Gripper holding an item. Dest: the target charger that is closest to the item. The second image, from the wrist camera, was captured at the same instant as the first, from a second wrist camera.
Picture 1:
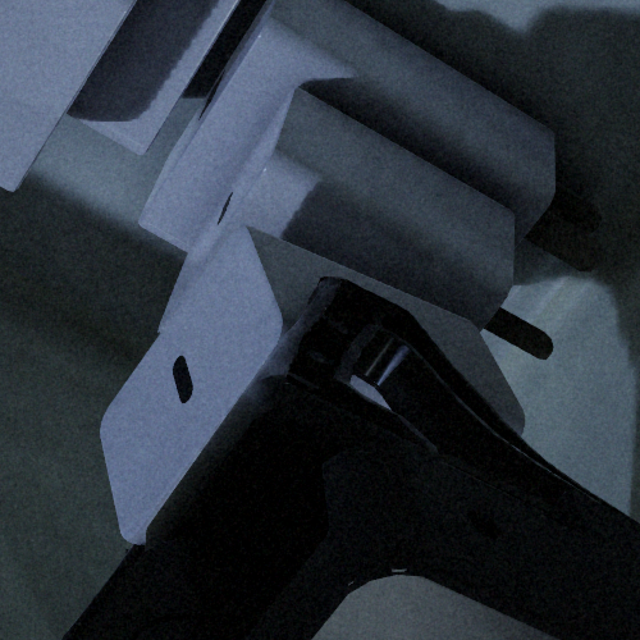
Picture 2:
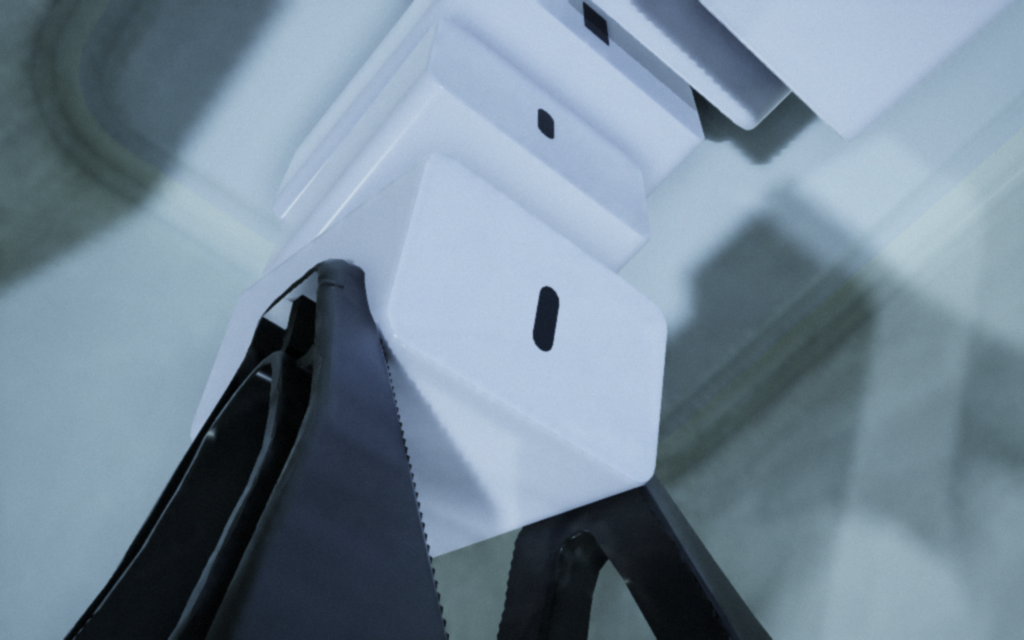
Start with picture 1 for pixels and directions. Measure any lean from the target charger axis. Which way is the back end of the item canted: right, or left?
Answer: It's canted right.
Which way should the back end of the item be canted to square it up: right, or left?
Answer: It should be canted left.
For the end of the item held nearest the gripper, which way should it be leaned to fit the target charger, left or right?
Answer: left
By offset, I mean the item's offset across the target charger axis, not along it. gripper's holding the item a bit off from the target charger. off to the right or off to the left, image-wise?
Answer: to the left
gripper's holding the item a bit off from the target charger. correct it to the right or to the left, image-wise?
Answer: to the right
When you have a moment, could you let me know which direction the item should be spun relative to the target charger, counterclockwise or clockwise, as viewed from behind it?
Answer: Counterclockwise
